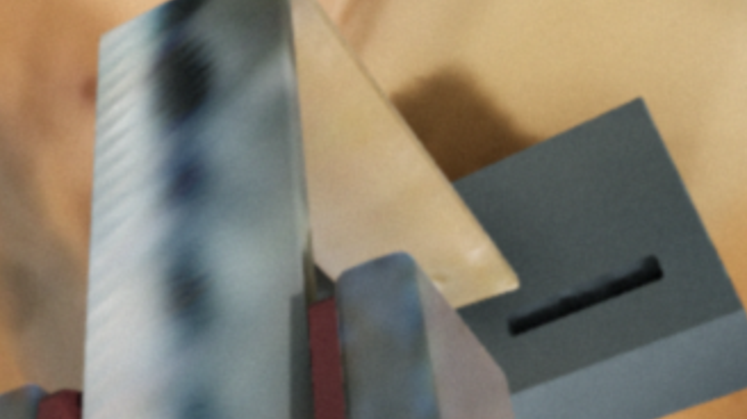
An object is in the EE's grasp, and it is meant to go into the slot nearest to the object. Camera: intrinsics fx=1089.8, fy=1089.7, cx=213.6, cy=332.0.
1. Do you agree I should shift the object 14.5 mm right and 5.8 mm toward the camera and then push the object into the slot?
No. Roll the object 6° counterclockwise, as seen from its tail end. Then make that move, and slide it straight in.
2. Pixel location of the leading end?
(449, 304)
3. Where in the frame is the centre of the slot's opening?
(581, 296)
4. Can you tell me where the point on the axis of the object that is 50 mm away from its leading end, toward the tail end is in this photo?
(259, 71)
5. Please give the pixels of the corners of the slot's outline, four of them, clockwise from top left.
(502, 314), (654, 253), (665, 277), (510, 338)
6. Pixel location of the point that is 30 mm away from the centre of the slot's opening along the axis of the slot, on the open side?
(508, 167)
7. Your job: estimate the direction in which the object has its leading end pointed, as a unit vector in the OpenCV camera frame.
[0.53, 0.44, 0.73]
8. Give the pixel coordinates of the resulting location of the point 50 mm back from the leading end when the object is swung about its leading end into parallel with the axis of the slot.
(268, 68)
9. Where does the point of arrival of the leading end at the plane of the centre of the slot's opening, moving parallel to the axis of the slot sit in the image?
(464, 324)
